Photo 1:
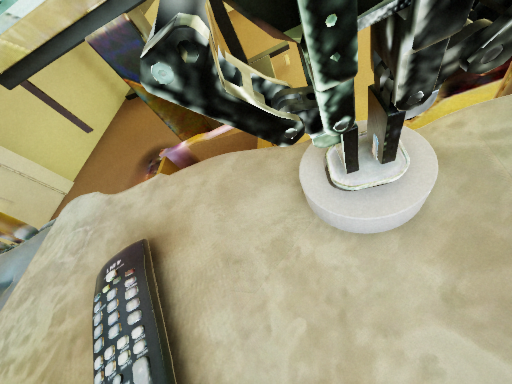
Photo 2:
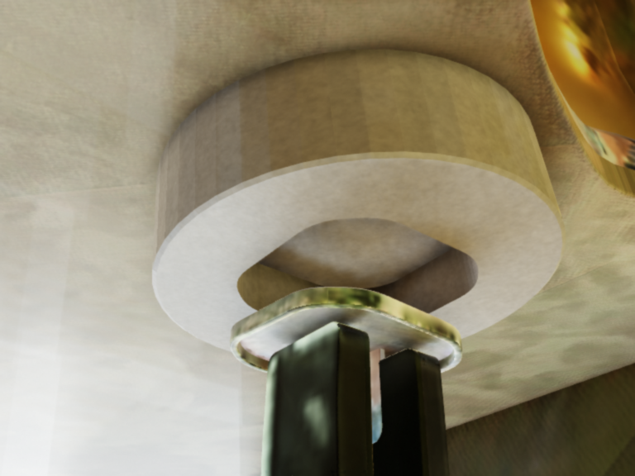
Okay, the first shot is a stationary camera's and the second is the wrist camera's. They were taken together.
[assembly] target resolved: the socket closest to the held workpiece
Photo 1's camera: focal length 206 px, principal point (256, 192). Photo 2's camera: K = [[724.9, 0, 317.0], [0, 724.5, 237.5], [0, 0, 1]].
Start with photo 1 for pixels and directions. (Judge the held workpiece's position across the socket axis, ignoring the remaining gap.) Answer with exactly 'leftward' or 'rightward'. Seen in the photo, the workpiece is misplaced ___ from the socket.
rightward
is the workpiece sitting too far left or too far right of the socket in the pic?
too far right
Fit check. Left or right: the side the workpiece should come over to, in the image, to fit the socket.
Left
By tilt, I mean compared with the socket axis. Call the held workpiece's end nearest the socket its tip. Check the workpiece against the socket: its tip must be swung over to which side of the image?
Left
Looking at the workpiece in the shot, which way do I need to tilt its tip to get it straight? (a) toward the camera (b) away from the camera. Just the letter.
a
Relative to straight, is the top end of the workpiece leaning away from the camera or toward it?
It leans 5 degrees toward the camera.
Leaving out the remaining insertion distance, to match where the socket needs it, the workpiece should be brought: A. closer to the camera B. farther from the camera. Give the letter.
B
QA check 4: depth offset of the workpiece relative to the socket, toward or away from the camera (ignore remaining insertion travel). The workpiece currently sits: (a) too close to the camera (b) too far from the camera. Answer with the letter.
a
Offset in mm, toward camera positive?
4.9 mm
